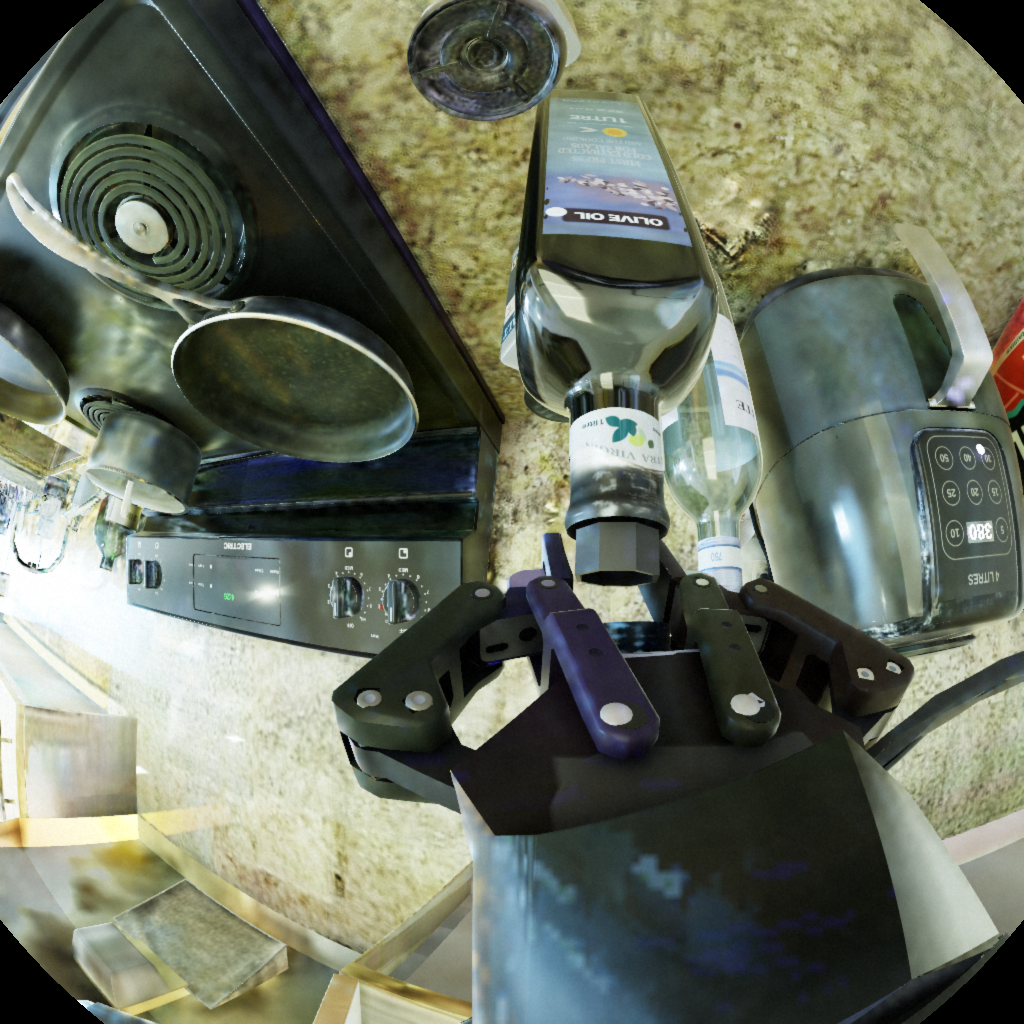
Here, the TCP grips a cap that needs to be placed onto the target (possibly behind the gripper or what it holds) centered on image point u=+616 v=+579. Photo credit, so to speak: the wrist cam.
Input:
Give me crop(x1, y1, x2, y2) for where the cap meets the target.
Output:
crop(530, 530, 690, 690)
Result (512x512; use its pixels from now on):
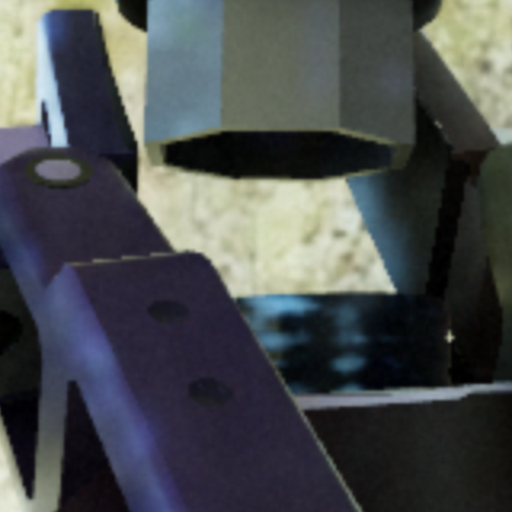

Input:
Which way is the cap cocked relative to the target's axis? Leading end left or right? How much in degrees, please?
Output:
3 degrees left

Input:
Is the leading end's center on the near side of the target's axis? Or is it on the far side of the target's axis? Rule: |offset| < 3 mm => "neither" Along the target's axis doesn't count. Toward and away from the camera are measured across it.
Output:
far side
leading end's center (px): [282, 313]
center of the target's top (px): [278, 156]
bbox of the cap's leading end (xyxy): [115, 291, 448, 331]
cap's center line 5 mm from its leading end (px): [283, 364]
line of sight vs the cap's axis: 84 degrees
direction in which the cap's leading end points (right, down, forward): [0.02, -0.93, 0.36]
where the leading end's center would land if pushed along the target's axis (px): [286, 167]
